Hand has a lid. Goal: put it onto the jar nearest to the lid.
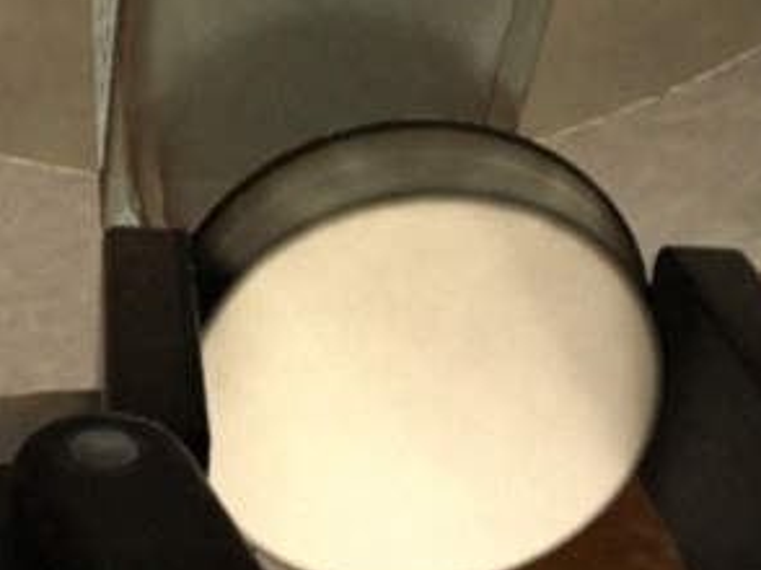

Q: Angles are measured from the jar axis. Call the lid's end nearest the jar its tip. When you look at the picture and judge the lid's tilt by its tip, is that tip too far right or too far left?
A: The tip is too far left.
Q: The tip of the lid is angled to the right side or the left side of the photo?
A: It is angled to the left side.
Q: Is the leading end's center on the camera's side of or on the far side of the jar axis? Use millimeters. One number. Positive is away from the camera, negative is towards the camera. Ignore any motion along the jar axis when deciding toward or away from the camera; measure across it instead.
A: -0.1
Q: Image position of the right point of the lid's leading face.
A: (646, 288)
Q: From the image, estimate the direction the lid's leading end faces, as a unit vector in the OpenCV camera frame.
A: [0.01, -0.47, 0.88]
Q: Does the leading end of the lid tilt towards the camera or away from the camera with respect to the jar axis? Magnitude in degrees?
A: 14.4° away
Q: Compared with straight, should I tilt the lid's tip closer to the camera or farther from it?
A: Closer to the camera.
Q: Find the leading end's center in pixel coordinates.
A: (400, 332)
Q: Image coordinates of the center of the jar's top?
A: (343, 281)
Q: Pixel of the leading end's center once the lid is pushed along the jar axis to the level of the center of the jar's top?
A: (389, 273)
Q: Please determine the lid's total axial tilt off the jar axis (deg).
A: 14.7
